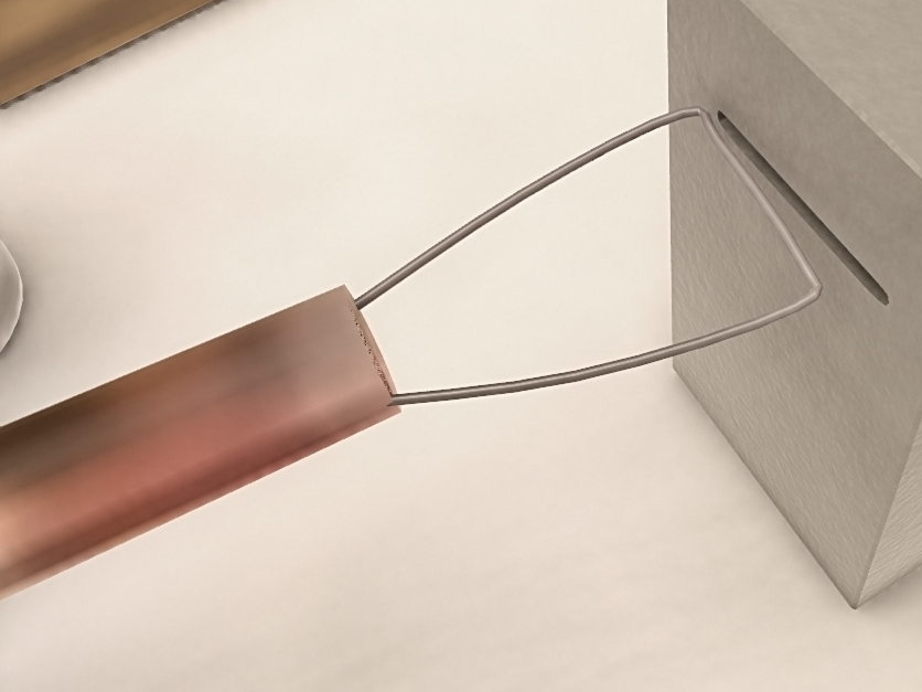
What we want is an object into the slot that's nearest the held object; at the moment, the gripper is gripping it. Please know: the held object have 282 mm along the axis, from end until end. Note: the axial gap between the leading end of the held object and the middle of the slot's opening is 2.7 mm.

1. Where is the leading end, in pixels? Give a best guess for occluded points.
(763, 189)

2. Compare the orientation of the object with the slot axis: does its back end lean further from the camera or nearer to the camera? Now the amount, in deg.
further, 7.8°

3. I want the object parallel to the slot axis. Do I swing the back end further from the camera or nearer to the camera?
nearer

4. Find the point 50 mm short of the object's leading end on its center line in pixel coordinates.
(396, 353)

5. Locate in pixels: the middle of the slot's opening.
(797, 203)

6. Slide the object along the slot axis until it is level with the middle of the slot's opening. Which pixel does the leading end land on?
(781, 181)

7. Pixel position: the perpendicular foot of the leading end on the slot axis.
(780, 212)

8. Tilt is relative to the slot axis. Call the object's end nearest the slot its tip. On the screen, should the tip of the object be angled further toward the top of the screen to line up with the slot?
Yes

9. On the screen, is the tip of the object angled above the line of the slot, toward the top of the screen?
No

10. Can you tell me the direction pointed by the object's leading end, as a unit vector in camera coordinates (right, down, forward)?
[0.89, -0.41, 0.21]

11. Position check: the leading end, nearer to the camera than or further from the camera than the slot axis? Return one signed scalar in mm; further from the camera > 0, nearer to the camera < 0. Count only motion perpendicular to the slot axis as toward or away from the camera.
1

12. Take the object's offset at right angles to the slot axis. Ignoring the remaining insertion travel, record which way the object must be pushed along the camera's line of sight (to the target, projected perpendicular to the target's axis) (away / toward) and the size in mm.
Toward, 1 mm

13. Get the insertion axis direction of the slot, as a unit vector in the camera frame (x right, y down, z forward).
[0.84, -0.43, 0.34]

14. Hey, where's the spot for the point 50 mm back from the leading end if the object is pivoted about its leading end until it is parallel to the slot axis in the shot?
(403, 368)
